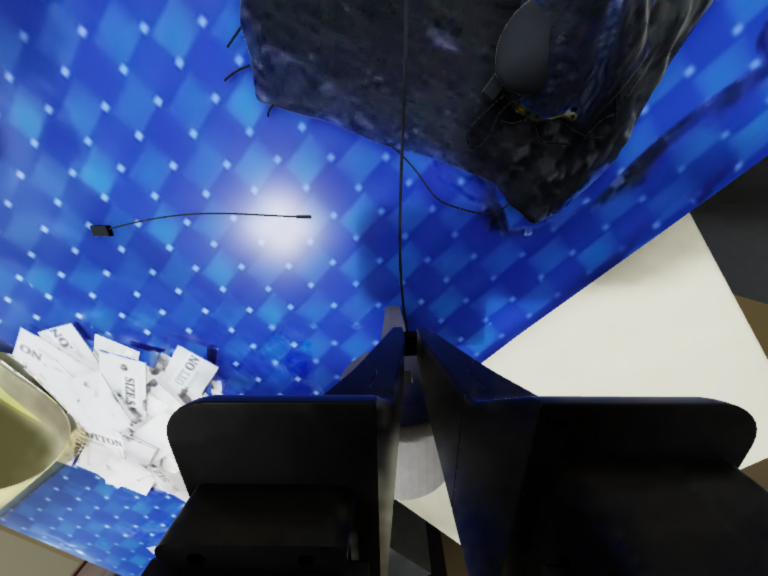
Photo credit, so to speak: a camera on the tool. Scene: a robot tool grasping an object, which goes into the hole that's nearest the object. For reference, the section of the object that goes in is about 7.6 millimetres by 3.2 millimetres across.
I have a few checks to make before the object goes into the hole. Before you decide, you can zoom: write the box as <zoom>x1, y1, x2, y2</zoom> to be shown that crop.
<zoom>360, 290, 480, 410</zoom>
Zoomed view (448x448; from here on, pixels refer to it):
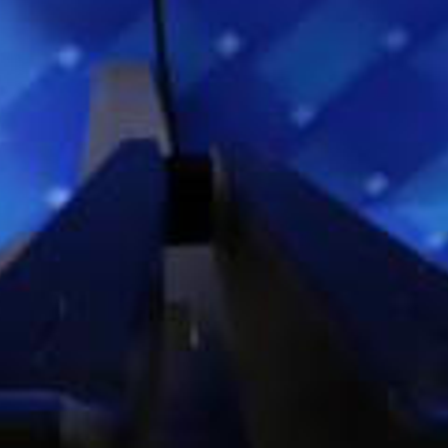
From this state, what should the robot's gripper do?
Tilt the object's back end 3 degrees left and 8 degrees to the far side, pivoting on its leading end. Roll it 2 degrees clockwise, as seen from its back end. Shift the object 6 mm left and 2 mm to the near side. Then push it straight in.
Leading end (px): (183, 238)
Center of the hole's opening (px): (140, 327)
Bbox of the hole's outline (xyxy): [86, 301, 197, 354]
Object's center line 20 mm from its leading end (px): (189, 96)
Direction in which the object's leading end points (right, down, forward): [0.02, 0.88, 0.48]
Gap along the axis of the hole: 11 mm
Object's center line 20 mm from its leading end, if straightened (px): (177, 82)
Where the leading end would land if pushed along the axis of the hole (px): (186, 314)
